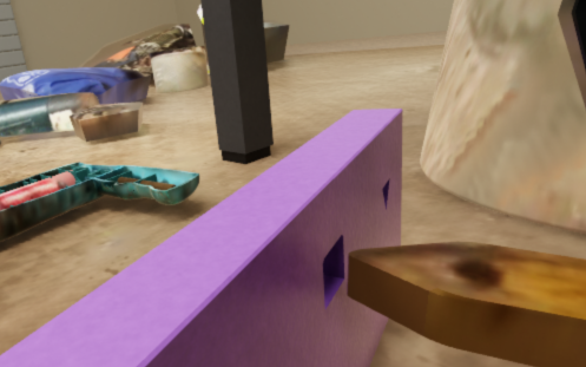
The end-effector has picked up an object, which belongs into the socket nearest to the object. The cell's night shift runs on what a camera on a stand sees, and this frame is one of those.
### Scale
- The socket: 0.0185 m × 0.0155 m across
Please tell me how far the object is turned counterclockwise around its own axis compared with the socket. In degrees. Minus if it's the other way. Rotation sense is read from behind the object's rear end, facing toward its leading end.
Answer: +1
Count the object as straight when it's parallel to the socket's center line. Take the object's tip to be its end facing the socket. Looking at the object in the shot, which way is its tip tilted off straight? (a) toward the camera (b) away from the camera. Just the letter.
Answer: a
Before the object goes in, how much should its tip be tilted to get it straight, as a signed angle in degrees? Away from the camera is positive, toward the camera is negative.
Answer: +5°
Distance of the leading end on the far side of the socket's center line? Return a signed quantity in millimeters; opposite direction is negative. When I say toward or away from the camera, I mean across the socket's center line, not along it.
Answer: -2.6
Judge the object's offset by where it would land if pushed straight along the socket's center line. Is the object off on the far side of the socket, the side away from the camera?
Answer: No
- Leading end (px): x=347, y=272
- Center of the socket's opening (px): x=334, y=270
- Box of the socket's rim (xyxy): [322, 232, 344, 310]
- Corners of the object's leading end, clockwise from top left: x=349, y=247, x=348, y=290, x=345, y=296, x=347, y=254
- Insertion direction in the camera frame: [-0.85, -0.07, 0.52]
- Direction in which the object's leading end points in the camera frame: [-0.89, -0.11, 0.45]
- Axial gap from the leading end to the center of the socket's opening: 4.5 mm
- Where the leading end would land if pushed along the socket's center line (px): x=331, y=269
